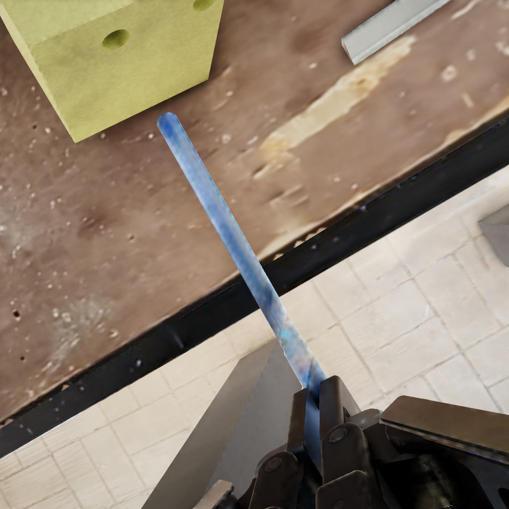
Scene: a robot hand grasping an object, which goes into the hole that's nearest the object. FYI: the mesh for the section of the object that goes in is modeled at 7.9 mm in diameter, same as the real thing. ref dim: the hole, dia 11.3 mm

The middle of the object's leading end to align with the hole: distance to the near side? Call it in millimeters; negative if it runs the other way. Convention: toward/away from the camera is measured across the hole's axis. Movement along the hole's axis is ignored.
+4

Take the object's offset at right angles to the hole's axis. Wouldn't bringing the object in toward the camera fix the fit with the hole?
Yes

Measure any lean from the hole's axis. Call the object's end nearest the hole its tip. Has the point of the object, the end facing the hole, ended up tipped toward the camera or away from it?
Away from it

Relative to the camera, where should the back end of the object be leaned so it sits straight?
Away from the camera

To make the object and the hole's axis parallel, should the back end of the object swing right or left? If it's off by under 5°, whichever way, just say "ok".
ok

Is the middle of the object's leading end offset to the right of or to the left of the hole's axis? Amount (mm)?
1 mm right

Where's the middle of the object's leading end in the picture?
[164, 117]

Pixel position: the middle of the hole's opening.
[115, 40]

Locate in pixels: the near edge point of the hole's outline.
[111, 32]

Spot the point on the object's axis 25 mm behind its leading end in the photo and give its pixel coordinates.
[196, 174]

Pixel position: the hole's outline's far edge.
[120, 47]

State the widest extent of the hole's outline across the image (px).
31

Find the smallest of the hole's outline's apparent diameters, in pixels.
17

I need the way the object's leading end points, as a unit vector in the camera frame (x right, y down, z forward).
[-0.49, -0.87, 0.06]

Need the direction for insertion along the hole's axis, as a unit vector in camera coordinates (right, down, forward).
[-0.52, -0.86, 0.01]

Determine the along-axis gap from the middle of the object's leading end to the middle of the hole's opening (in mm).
32

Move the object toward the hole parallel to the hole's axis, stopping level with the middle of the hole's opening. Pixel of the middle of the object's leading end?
[120, 43]

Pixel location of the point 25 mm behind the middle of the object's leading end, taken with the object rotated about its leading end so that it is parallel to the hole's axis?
[199, 174]

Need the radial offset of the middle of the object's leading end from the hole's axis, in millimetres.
4
